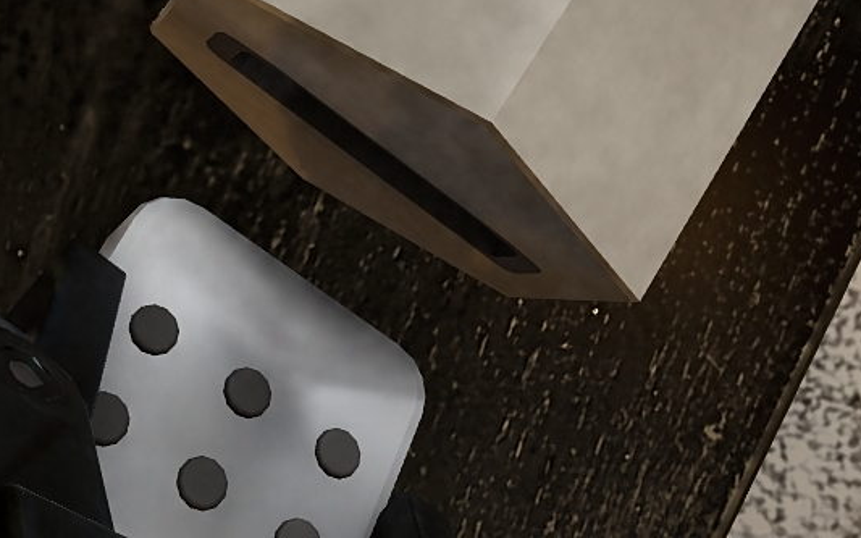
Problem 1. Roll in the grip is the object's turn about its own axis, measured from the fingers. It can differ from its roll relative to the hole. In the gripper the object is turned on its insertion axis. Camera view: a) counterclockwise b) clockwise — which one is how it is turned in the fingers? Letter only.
a
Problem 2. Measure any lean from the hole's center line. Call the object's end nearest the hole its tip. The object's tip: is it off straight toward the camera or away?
Away, by 24°.
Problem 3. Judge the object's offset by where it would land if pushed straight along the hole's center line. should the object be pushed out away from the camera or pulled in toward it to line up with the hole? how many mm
pushed out away from the camera, 2 mm
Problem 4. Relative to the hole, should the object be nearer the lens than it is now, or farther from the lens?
Farther
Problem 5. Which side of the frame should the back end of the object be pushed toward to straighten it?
Left
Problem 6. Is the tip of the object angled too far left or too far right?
Too far left
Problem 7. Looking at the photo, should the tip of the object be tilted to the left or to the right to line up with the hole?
To the right.
